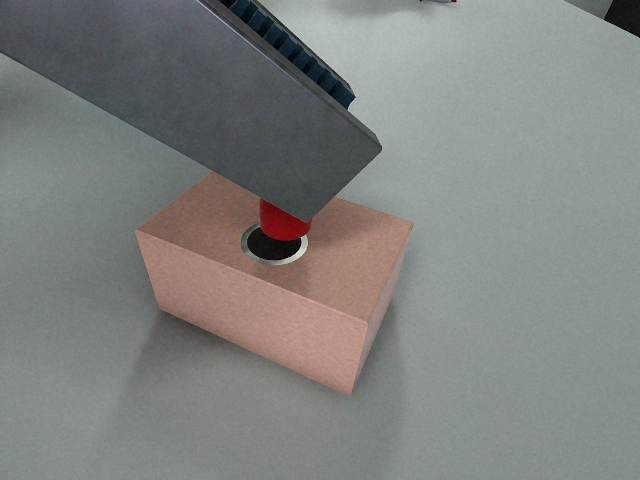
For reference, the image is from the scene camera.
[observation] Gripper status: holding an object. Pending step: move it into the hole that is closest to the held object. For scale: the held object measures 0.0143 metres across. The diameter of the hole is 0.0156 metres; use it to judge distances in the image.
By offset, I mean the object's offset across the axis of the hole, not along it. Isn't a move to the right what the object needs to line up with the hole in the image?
No
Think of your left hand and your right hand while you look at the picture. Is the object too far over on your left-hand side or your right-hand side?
It's too far over on the right-hand side.
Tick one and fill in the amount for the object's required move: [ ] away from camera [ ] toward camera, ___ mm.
Away from camera, 2 mm
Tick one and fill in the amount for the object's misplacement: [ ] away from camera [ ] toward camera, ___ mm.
Toward camera, 2 mm
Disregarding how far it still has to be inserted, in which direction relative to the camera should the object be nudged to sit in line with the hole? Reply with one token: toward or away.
away
